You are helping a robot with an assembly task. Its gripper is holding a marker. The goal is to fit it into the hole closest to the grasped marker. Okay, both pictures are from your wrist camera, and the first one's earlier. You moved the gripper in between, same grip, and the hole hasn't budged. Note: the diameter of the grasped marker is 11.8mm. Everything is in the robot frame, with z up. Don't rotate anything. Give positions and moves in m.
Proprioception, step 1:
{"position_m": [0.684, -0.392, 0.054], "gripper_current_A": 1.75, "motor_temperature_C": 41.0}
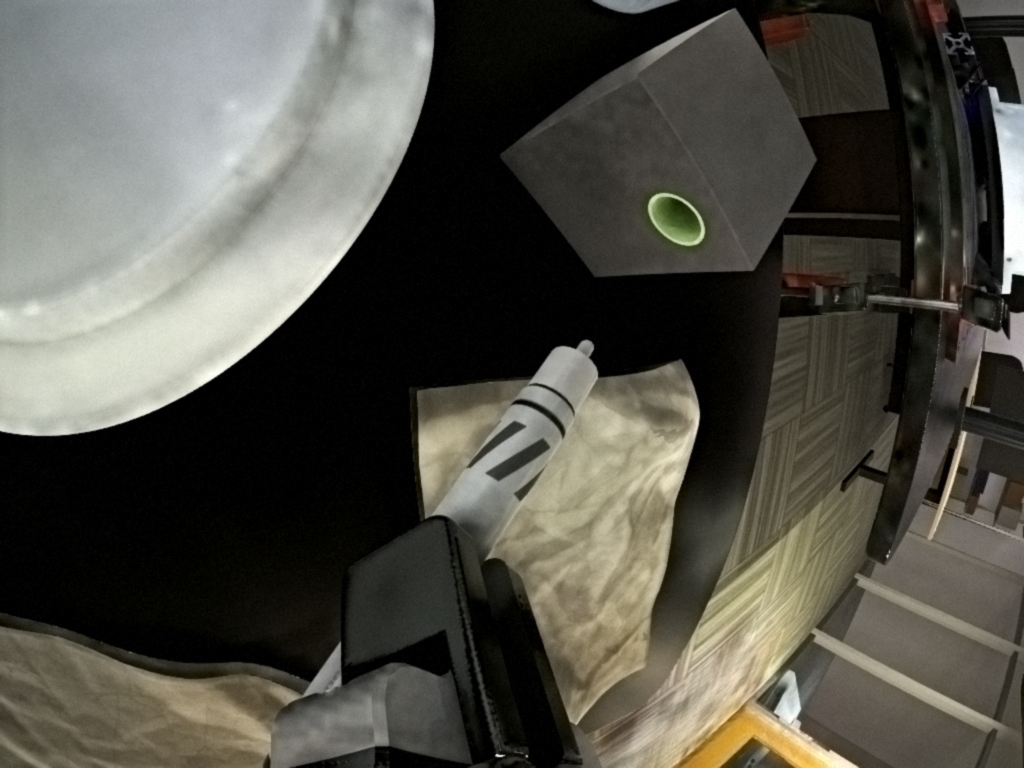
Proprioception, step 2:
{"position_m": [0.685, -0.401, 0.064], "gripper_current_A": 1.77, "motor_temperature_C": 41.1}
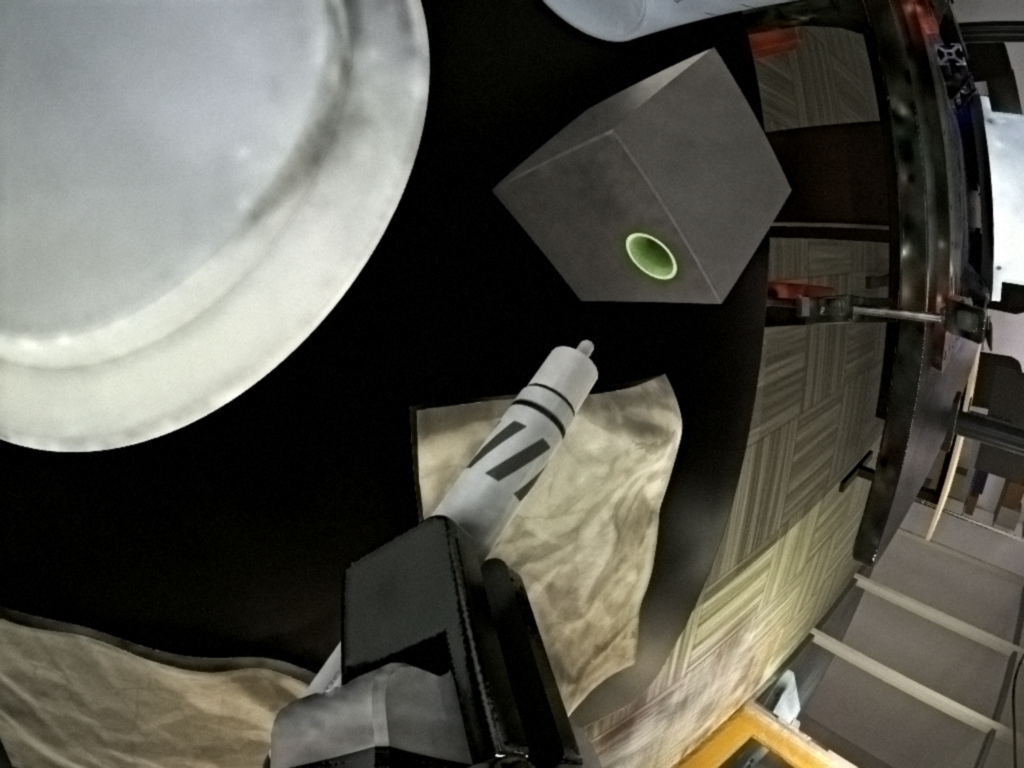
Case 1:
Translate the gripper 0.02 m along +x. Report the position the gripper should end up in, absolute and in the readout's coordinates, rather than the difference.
[0.705, -0.401, 0.064]
